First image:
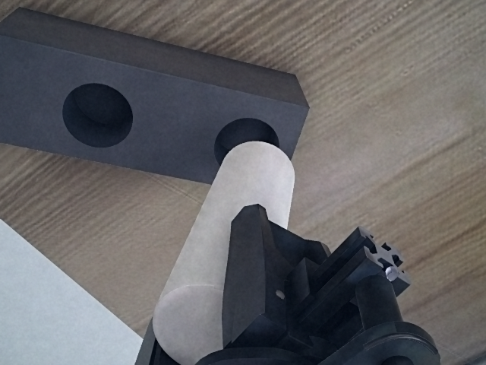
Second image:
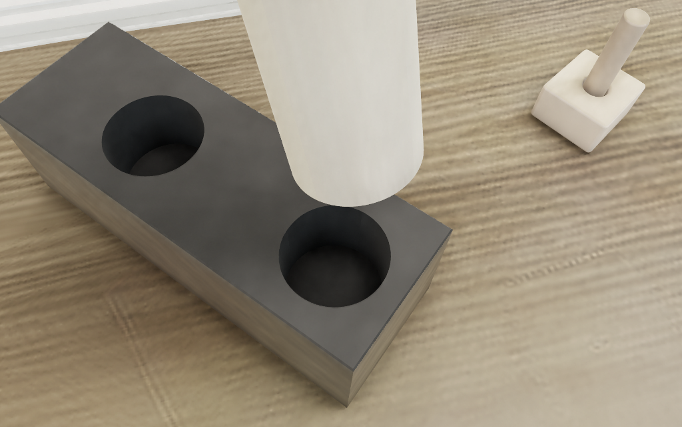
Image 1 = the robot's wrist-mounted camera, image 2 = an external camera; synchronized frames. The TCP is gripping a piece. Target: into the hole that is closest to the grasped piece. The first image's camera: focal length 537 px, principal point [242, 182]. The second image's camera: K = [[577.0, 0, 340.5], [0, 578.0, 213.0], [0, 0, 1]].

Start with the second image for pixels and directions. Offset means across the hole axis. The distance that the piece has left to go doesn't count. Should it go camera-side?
Yes.

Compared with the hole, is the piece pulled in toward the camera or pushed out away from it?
Pushed out

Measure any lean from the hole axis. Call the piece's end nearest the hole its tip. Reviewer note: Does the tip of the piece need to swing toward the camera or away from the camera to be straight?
The tip needs to swing 7° away from the camera.

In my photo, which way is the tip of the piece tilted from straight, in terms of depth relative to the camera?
Toward the camera

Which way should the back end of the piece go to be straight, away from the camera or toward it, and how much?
Toward the camera, 7 degrees.

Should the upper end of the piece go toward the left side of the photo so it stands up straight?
No

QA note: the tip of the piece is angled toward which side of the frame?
Right

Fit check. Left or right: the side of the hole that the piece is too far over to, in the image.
Right
